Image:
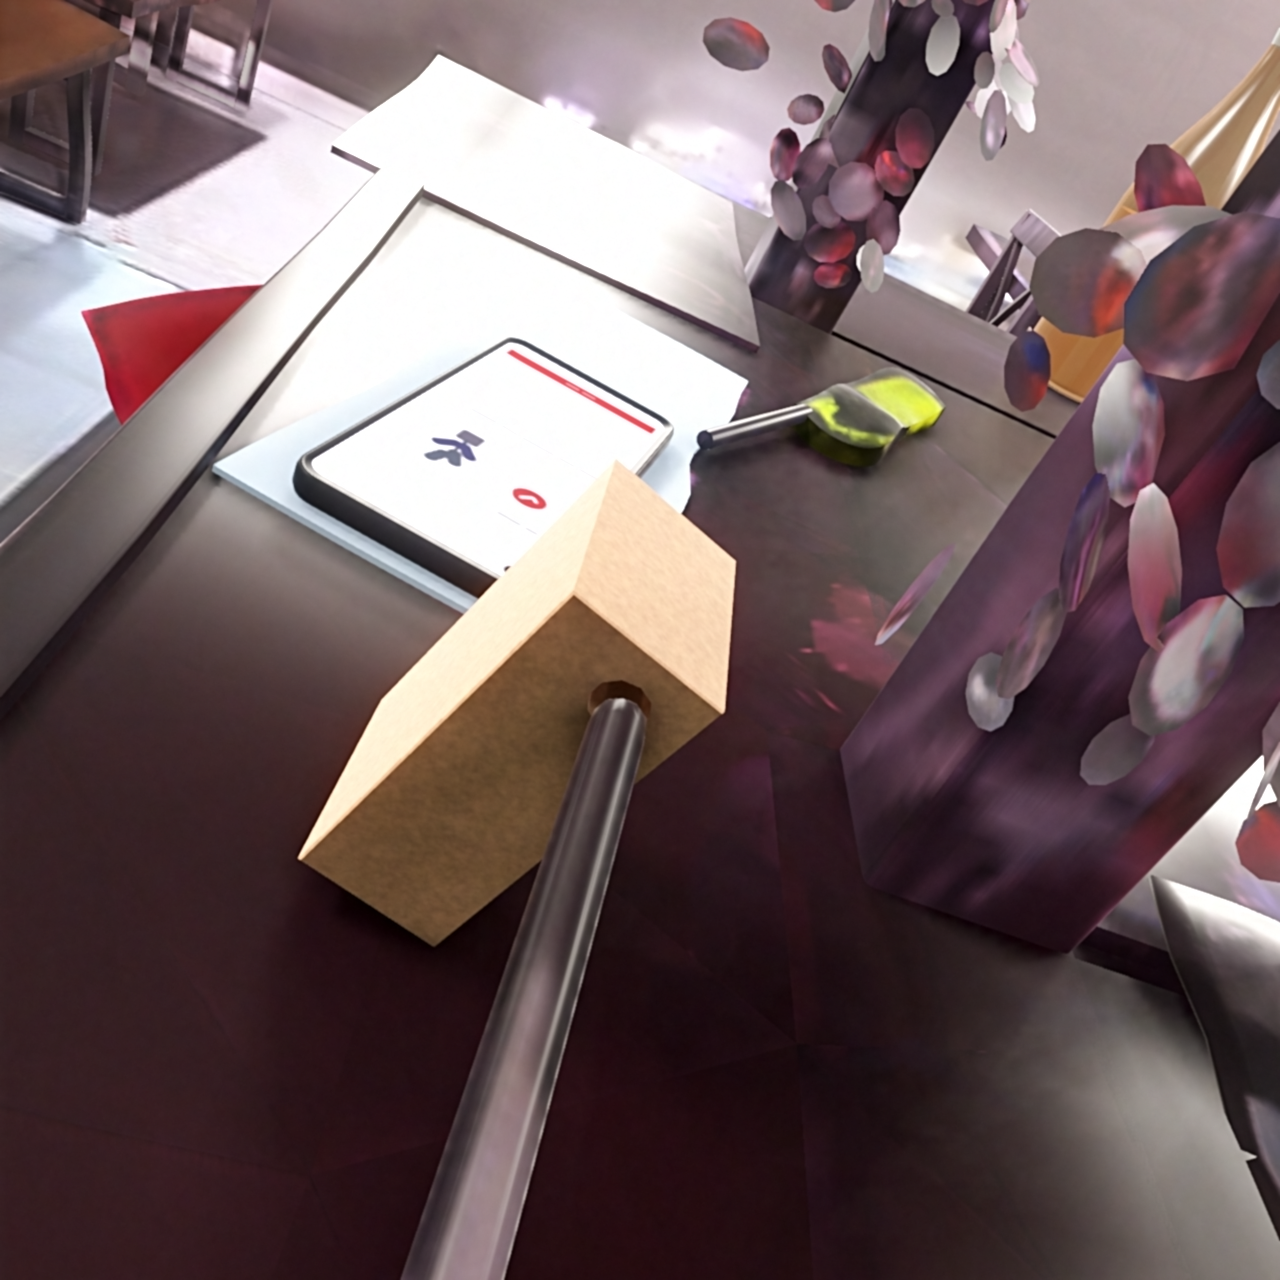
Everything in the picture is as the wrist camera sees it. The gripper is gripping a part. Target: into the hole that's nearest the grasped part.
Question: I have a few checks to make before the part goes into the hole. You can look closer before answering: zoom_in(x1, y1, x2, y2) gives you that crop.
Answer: zoom_in(510, 650, 720, 860)
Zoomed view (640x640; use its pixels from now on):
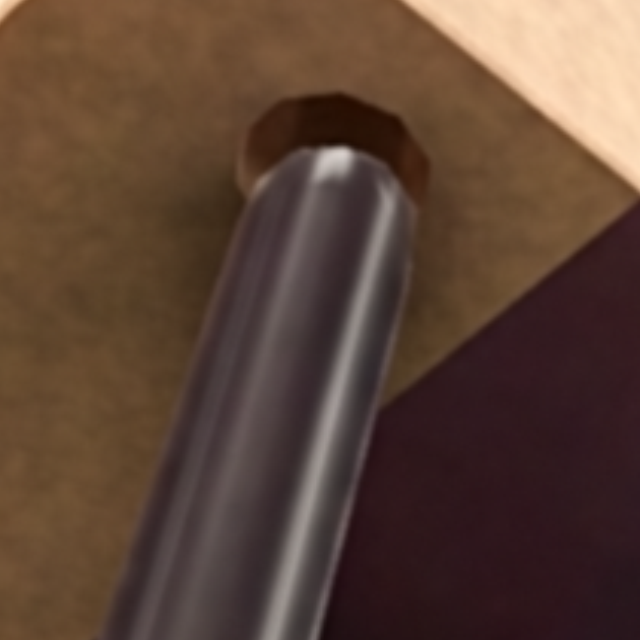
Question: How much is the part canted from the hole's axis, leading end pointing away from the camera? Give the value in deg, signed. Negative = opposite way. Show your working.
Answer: If it were straight, the part would be seen about 37° from end-on
It's seen about 40° from end-on
Its back end leans 40 - 37 = 3° farther from the camera, so its leading end points closer to the camera
Final answer: -3
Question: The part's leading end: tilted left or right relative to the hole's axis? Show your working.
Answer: Leading end at [339, 201]
20 mm back along its center line: [257, 474]
If it were straight, that would be at [284, 467]
The difference has a component of 24.8 px left
At about 22.32 px/mm, that's 24.8 / 22.32 = 1.1 mm
Its back end leans asin(1.1 / 20) = 3° that way, so its leading end points right
Final answer: Right
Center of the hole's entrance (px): [333, 173]
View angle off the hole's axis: 37 degrees
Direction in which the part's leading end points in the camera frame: [0.17, -0.56, 0.81]
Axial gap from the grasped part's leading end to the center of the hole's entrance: 2.1 mm
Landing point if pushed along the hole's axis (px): [344, 176]
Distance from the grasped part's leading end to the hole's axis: 0.6 mm
